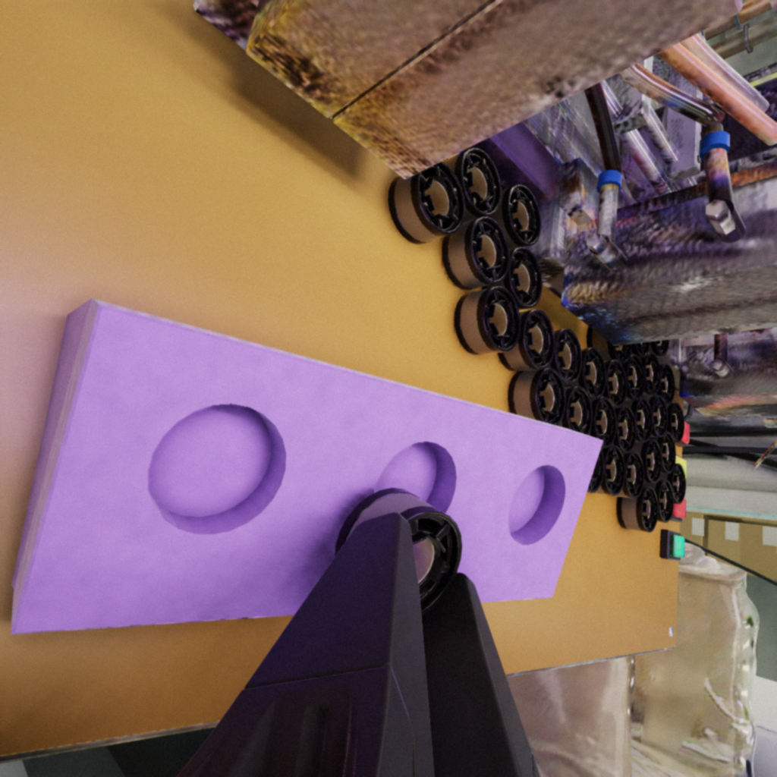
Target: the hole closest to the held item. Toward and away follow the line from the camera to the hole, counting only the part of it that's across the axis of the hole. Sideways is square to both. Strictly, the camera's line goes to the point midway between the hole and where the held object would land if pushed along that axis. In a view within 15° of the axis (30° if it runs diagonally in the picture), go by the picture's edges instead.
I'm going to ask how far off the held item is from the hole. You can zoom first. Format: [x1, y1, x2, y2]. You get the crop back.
[180, 360, 510, 690]
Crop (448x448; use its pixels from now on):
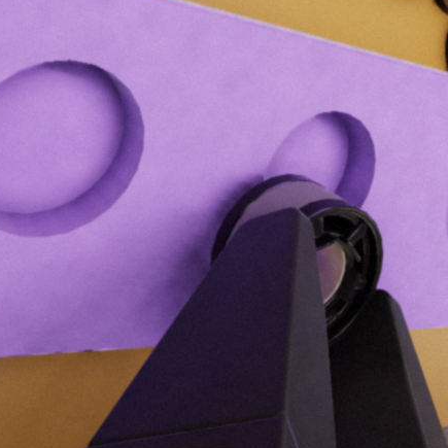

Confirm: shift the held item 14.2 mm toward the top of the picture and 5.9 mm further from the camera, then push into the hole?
Yes. It's already straight, so go ahead.
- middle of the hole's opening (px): (321, 179)
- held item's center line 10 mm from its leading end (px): (309, 271)
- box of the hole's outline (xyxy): [260, 111, 375, 246]
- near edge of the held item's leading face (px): (227, 213)
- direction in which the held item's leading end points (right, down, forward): [-0.57, -0.21, 0.79]
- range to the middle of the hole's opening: 13.4 cm
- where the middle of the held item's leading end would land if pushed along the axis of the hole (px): (258, 230)
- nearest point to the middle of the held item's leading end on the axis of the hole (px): (339, 190)
